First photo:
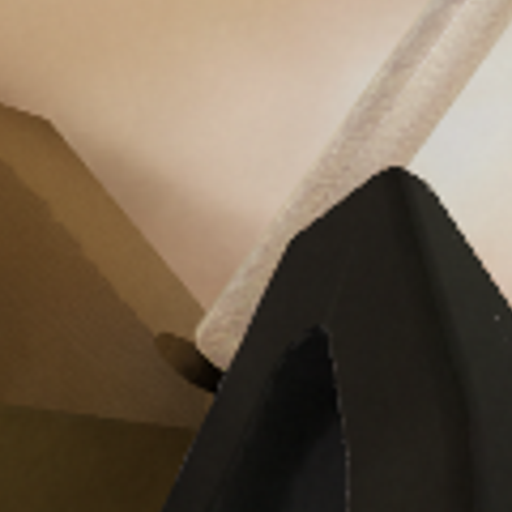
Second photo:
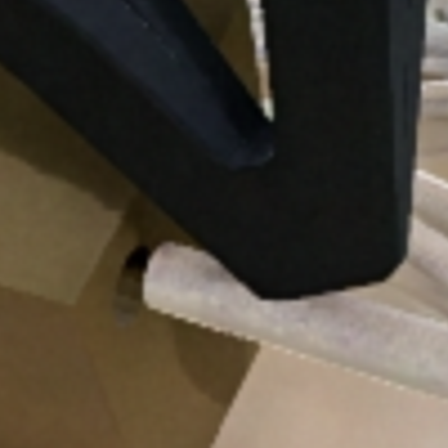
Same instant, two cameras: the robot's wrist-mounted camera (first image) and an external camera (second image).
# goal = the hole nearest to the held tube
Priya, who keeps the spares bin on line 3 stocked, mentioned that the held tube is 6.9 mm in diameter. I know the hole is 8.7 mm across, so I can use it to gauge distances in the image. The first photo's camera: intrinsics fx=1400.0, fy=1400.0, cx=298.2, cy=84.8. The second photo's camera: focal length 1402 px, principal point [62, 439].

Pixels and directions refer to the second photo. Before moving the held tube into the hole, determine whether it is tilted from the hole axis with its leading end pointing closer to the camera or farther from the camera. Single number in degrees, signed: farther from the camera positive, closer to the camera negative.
-1
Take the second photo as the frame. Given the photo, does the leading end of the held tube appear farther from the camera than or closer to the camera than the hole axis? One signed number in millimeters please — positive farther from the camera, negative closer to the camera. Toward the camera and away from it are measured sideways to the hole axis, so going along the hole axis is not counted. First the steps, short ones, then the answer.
The second photo: leading end at [156, 273], hole at [132, 286]
The first photo: leading end at [222, 357], hole at [194, 363]
Let g be the gap along the axis, d the offset away from the second photo's camera, and s the offset downward in the second photo
s ≈ -1.8 mm
In the second photo it looks 1.9 mm out along the axis: 0.92 g + 0.38 d = 1.9
In the first photo it looks 1.7 mm across the axis (right is positive): -0.99 d + 0.11 s = 1.7
Solving: g = 2.9 mm, d = -1.9 mm
Final answer: -1.9
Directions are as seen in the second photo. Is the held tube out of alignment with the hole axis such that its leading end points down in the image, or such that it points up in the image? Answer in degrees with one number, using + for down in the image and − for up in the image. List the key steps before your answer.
Leading end at [156, 273]
30 mm back along its center line: [444, 362]
If it were straight, that would be at [446, 355]
The difference has a component of 7.3 px down in the image
At about 10.87 px/mm, that's 7.3 / 10.87 = 0.7 mm
Its rear end leans asin(0.7 / 30) = 1° that way, so its leading end points up in the image
Final answer: -1
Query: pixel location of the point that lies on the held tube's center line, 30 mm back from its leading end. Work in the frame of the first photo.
[419, 81]
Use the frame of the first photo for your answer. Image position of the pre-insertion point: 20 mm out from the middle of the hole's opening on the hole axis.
[322, 188]
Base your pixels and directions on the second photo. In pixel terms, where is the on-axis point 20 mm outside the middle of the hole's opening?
[315, 338]
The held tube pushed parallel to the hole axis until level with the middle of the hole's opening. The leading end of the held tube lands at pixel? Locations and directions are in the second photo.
[131, 266]
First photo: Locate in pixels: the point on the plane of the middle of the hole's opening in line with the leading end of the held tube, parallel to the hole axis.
[204, 381]
